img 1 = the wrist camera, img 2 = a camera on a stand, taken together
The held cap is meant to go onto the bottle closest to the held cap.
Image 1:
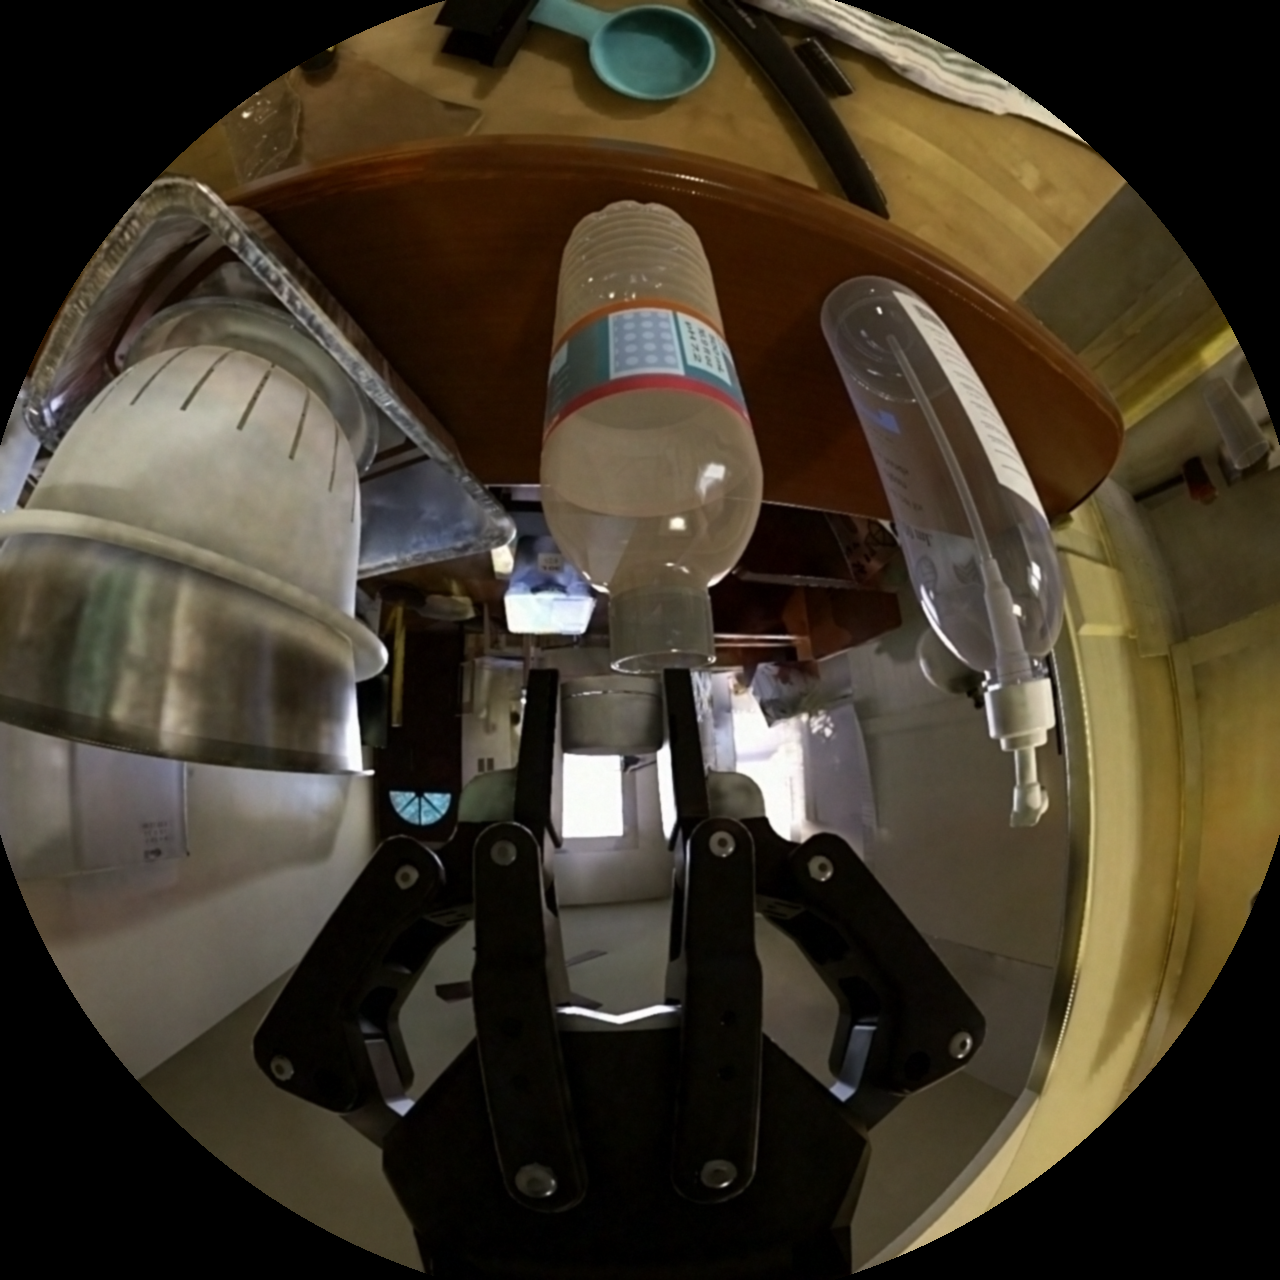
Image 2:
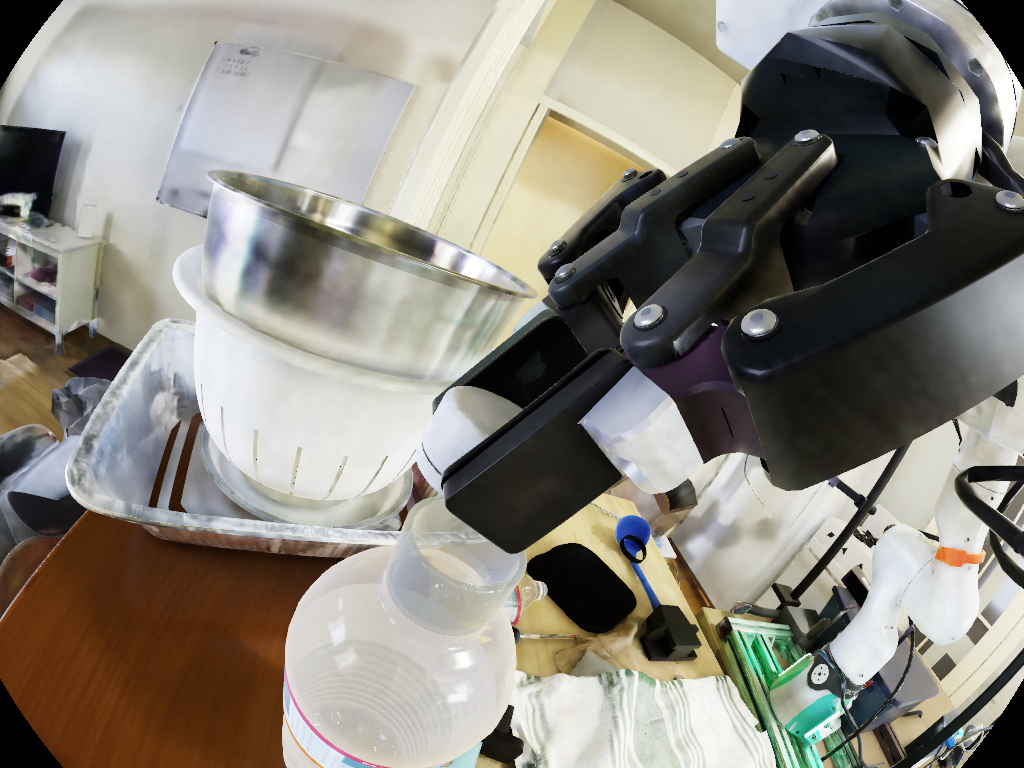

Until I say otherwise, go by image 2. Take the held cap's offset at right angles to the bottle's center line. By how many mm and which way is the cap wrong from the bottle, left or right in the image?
6 mm left

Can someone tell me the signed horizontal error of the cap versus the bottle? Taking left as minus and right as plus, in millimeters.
-6 mm

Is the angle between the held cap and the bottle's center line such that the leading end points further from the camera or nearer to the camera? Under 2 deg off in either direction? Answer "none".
nearer

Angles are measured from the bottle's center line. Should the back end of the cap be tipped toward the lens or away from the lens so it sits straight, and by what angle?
Toward the lens, 2.9°

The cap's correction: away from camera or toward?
Toward the camera.

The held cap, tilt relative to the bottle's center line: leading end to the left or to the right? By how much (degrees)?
4.4 deg left

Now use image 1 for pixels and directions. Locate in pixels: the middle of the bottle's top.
(663, 663)

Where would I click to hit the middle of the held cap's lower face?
(609, 689)

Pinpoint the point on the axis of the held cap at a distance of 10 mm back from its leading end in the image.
(611, 729)

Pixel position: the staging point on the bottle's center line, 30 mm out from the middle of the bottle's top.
(670, 785)

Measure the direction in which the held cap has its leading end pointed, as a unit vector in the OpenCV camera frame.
[-0.04, -0.94, 0.34]

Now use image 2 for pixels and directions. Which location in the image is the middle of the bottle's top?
(468, 539)

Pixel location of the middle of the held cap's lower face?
(470, 475)

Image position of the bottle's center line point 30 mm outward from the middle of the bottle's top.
(536, 413)

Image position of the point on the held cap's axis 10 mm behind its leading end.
(492, 439)

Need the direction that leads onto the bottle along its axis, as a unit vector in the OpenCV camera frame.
[-0.42, 0.86, 0.31]

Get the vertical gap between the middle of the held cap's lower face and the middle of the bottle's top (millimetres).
6

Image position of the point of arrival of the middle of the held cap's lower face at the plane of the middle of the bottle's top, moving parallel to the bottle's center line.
(460, 495)

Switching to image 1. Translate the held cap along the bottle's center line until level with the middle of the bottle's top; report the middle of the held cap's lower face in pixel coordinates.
(609, 665)

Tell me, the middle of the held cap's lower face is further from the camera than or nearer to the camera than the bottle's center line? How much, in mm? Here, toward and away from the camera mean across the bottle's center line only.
1 mm nearer
